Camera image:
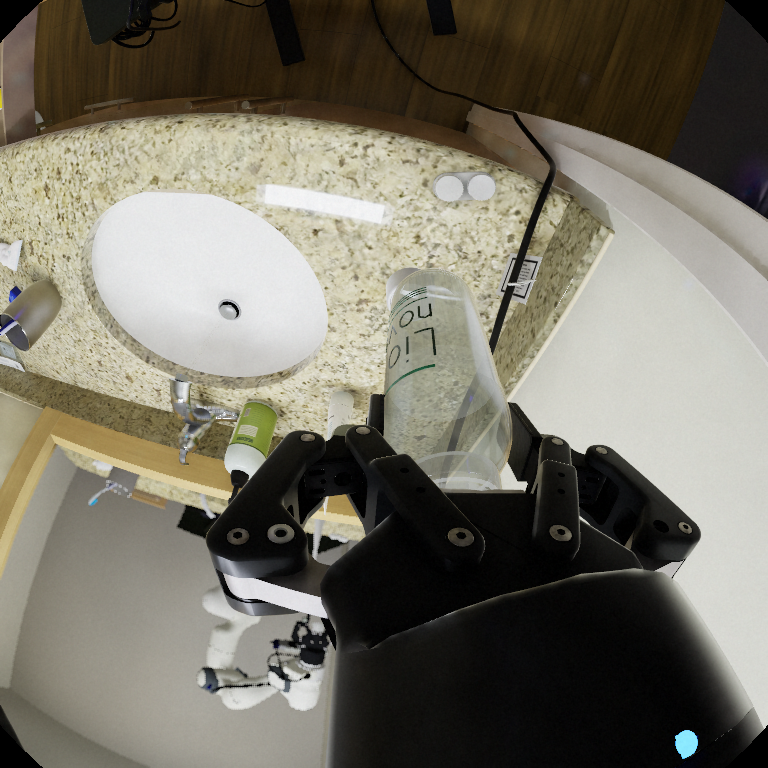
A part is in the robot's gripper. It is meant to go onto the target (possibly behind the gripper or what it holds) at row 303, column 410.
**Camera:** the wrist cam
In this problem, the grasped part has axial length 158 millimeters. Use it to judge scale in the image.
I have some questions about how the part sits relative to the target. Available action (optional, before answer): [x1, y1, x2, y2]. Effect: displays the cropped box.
[340, 240, 570, 470]
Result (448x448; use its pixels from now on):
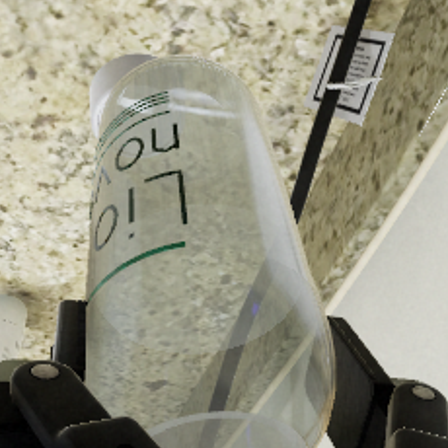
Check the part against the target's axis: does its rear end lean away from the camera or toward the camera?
toward
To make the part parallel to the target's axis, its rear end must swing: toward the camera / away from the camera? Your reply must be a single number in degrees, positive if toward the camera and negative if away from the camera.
-2
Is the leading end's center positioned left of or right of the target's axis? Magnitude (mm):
right, 14.9 mm
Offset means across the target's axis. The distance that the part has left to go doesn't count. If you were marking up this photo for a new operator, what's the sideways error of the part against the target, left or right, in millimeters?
Right, 14.9 mm
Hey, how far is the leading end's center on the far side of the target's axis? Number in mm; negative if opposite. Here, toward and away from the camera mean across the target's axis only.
-3.3
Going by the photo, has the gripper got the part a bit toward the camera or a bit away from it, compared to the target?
A bit toward the camera, 3.3 mm.
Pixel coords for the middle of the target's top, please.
(138, 123)
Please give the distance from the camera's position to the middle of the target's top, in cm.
24.9 cm
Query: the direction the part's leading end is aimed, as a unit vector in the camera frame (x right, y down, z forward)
[0.04, -0.71, 0.71]
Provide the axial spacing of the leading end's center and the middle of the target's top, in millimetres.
5.8 mm
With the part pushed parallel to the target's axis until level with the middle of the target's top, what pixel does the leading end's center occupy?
(179, 113)
